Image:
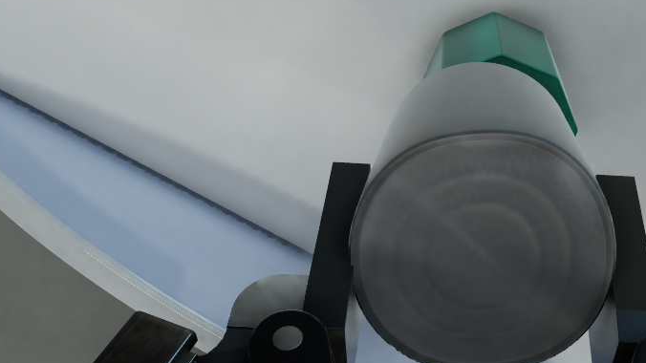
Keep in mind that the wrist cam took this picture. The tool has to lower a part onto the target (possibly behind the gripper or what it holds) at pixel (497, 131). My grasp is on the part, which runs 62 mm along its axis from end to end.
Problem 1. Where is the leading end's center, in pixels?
(477,152)
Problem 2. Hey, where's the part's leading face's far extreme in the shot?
(486,238)
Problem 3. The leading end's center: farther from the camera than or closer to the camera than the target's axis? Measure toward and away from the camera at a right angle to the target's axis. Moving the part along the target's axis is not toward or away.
closer
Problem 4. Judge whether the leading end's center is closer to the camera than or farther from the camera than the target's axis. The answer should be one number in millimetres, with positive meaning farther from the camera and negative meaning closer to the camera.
-4.0
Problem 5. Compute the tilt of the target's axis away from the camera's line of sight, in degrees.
23.5
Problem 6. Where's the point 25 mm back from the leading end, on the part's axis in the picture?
(478,187)
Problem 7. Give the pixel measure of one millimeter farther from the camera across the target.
3.6
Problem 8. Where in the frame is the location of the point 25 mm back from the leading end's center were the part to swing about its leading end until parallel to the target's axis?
(481,204)
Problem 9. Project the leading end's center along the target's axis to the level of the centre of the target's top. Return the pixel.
(475,118)
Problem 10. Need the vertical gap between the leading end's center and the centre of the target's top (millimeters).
20.6
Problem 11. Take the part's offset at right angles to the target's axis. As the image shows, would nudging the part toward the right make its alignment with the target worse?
No
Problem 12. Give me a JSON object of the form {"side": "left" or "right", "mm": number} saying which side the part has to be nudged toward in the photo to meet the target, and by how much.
{"side": "right", "mm": 5.3}
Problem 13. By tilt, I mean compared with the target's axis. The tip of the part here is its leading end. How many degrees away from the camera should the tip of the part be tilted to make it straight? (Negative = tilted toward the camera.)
-8.5°
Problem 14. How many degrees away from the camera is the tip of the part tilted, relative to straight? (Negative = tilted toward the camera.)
8.5°
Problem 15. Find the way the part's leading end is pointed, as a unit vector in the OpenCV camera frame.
[0.06, -0.32, 0.95]
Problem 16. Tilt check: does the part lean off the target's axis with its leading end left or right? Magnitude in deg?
0.3° right
